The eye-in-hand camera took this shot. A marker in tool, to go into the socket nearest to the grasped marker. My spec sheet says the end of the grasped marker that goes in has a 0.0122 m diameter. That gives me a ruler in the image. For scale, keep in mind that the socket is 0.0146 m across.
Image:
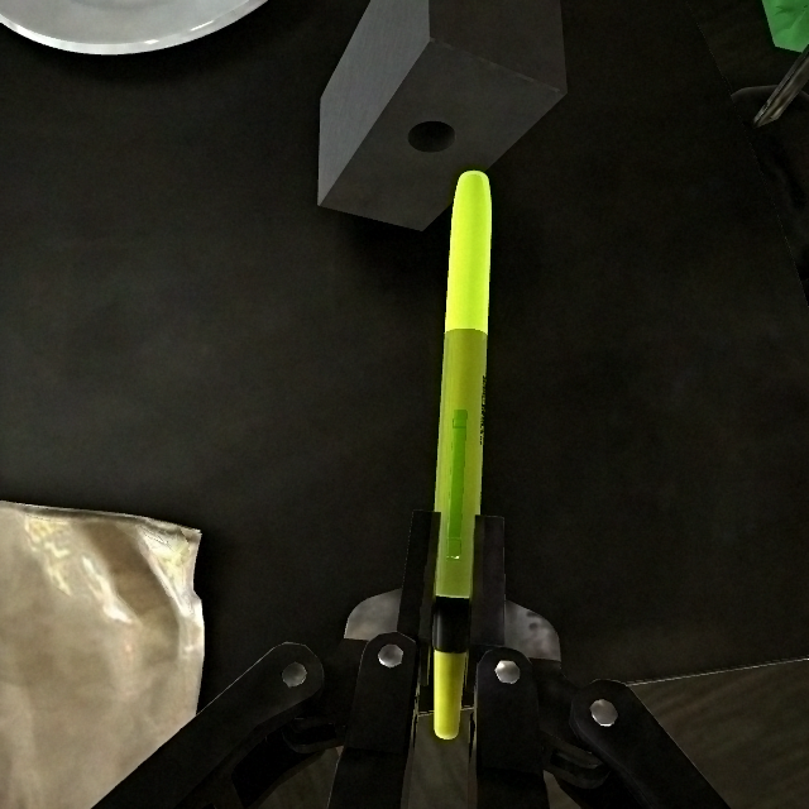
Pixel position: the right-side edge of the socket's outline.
(455, 135)
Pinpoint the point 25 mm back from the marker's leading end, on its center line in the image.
(469, 252)
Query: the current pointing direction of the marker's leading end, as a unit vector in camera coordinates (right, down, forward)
[0.07, -0.98, 0.20]
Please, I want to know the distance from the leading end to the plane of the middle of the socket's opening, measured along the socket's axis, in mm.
10.1
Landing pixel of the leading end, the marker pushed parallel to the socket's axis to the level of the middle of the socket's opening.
(472, 148)
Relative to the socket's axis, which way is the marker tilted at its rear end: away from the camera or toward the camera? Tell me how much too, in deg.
1° away
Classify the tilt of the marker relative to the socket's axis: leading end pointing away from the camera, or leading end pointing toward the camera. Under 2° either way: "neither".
neither
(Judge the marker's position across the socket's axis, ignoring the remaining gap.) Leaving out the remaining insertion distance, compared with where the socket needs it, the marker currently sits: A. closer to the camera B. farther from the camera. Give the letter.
B
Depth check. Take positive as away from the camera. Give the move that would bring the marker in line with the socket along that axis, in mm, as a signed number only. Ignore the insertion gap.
-6.6
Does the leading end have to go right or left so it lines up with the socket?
left
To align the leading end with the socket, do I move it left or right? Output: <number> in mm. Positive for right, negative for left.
-12.5
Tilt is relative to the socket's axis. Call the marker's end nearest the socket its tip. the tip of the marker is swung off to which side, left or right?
right
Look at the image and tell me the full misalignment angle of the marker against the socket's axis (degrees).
5
